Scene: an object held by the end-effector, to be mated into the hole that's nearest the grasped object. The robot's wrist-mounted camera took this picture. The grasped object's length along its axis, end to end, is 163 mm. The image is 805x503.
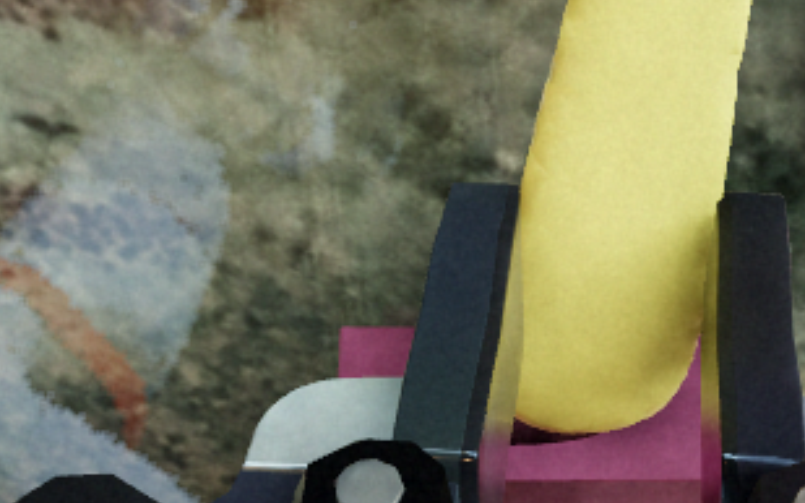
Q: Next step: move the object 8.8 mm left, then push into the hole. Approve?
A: No. Swing the object's back end 13° closer to the camera, pivoting on its leading end. Then make that move, and push it straight in.
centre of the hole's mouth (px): [504, 421]
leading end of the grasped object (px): [579, 427]
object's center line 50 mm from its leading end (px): [619, 125]
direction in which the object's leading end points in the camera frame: [-0.09, 0.63, 0.77]
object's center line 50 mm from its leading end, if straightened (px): [622, 229]
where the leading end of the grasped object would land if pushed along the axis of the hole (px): [578, 432]
